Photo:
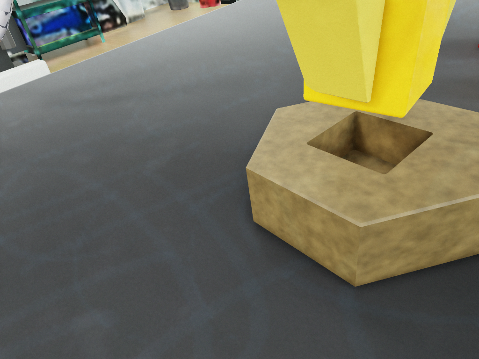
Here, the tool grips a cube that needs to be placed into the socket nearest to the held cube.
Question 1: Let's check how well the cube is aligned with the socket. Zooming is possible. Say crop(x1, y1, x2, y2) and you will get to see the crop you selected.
crop(199, 0, 479, 280)
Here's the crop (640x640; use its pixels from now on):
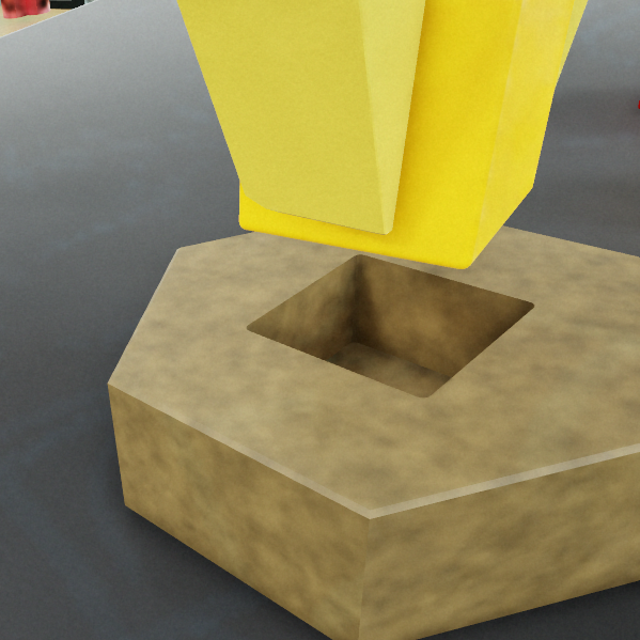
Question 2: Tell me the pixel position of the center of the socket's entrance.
[387, 316]
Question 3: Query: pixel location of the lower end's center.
[386, 211]
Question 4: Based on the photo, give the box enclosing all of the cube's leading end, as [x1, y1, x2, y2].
[235, 164, 533, 274]
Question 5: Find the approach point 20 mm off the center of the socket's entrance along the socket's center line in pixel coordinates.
[398, 191]
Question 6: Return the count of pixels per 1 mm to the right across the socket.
6.9
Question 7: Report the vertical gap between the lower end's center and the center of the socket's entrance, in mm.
18.7 mm
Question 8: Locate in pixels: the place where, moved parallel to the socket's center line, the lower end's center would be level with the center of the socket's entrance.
[376, 328]
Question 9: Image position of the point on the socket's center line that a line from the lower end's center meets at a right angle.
[398, 200]
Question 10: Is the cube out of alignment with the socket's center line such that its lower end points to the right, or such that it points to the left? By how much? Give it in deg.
left, 2°
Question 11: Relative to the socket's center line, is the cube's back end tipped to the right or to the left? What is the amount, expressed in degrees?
right, 2°
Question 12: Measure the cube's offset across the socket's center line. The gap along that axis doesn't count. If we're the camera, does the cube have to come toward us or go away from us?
away from us
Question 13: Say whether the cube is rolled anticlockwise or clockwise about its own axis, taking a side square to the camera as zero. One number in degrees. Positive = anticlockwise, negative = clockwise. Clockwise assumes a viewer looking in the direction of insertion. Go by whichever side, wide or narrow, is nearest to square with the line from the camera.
-18
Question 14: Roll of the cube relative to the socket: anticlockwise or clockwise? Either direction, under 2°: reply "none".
anticlockwise
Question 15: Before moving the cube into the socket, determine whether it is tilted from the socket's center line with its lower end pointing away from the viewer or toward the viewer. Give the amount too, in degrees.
toward, 3°
